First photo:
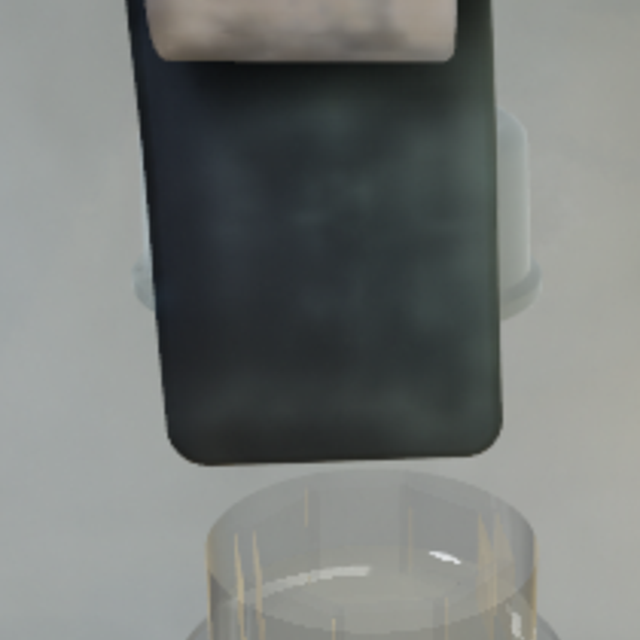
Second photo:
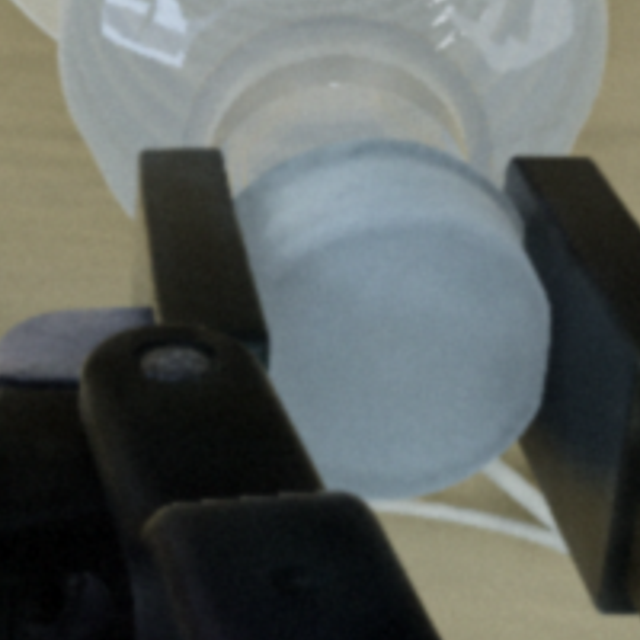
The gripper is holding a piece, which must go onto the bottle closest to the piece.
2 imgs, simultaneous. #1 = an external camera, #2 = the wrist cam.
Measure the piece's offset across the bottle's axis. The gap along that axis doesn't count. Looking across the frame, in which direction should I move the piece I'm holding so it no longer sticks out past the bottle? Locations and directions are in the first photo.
To the right.
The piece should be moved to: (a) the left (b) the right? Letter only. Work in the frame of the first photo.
b
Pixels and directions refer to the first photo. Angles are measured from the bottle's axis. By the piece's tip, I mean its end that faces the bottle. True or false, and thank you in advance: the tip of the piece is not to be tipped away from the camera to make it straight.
False
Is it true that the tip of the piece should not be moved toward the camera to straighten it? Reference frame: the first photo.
Yes
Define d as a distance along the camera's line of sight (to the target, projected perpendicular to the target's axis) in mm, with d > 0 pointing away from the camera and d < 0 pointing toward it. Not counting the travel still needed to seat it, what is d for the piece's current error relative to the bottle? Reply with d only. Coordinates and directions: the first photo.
1.2
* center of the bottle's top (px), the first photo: x=373, y=541
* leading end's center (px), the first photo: x=340, y=285
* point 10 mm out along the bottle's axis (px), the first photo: x=372, y=425
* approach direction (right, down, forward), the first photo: [-0.08, 0.84, 0.53]
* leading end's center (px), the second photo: x=363, y=293
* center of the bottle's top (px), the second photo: x=338, y=208
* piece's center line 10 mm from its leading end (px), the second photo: x=384, y=352
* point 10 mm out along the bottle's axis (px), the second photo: x=342, y=257
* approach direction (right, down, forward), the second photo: [0.13, -0.38, 0.91]
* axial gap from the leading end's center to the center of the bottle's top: 20.6 mm
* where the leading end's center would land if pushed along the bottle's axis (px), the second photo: x=353, y=188
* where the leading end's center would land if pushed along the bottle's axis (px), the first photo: x=345, y=534
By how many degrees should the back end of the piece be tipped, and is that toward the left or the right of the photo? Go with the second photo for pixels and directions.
7°, toward the left.
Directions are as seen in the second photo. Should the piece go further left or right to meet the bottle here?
left
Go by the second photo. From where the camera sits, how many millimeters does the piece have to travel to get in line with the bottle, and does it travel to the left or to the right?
1.5 mm, to the left
